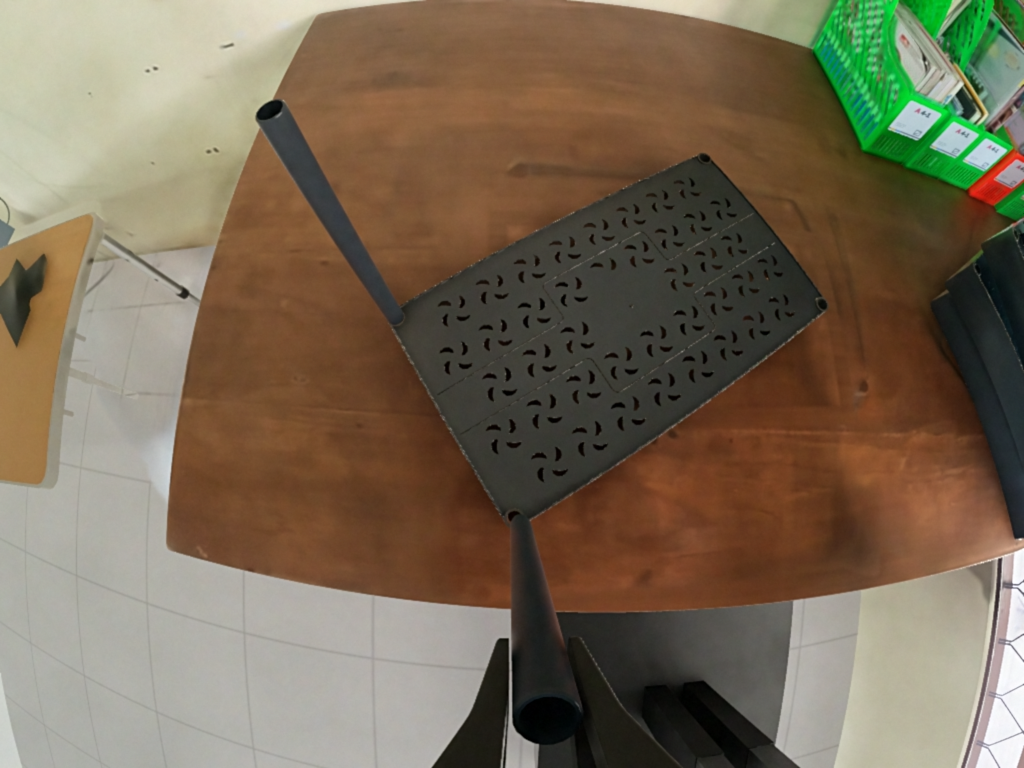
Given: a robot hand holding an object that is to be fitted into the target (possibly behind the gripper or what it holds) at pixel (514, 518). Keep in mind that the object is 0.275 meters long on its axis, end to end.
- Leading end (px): (520, 522)
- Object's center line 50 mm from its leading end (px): (521, 534)
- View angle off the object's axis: 9.7°
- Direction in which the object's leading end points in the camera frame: [-0.01, 0.12, 0.99]

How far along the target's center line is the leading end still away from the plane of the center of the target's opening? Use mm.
Unclear when looking along the axis: about 6 to 46 mm. A look from the side would settle it.
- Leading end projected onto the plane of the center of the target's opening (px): (519, 521)

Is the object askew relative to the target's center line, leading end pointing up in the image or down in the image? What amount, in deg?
Up, 7.1°

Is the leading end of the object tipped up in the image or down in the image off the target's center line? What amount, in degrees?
Up, 7.1°

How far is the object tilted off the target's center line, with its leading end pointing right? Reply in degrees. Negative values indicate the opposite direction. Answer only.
-1.1

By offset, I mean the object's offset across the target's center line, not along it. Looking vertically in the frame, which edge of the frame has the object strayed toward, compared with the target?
The bottom edge

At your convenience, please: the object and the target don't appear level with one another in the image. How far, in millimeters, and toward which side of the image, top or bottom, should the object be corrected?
Toward the top, 2.2 mm
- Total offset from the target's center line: 5.0 mm
